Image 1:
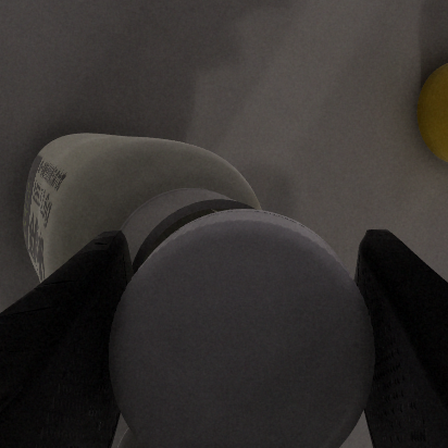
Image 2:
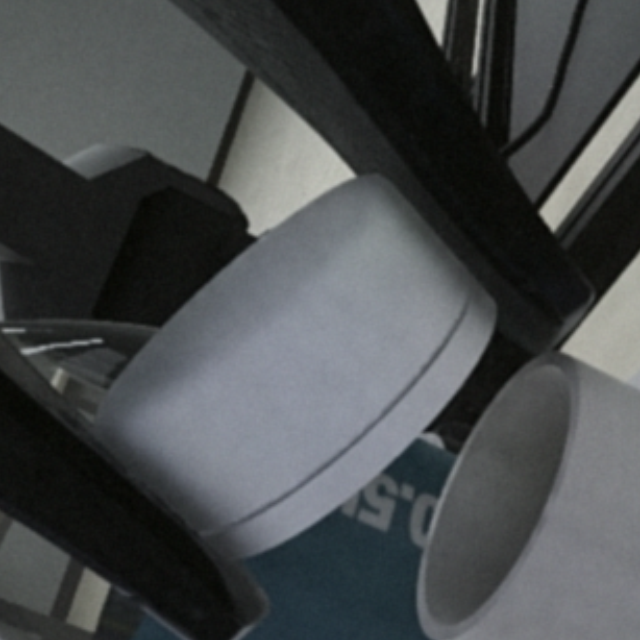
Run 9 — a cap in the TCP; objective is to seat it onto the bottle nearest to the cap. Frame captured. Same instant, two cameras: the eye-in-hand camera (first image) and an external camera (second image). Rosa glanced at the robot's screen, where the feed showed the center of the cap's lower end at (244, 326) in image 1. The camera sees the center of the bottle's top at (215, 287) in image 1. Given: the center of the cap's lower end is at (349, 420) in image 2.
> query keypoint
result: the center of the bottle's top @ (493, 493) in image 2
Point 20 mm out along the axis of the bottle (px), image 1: (254, 315)
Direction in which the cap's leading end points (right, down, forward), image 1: [0.00, 0.03, 1.00]
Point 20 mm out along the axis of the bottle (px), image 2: (323, 416)
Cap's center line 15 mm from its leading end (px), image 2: (250, 313)
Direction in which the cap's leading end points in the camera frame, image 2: [0.61, 0.70, 0.36]
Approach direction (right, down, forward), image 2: [0.85, 0.40, 0.34]
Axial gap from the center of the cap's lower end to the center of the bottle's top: 17 mm
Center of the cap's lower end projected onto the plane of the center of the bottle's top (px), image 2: (488, 484)
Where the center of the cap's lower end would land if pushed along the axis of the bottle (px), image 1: (212, 301)

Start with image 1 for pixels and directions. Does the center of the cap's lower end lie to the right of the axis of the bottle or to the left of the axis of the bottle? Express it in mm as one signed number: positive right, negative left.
-1

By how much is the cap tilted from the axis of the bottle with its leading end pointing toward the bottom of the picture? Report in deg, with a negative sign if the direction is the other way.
3

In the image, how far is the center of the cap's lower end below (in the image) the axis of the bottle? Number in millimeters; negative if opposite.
3

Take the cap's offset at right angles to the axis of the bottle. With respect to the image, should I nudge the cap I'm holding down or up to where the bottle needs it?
up

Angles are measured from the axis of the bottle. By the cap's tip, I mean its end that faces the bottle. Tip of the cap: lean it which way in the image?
Left

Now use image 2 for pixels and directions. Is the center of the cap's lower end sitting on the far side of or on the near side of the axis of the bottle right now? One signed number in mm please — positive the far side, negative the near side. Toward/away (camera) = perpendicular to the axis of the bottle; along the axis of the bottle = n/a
3
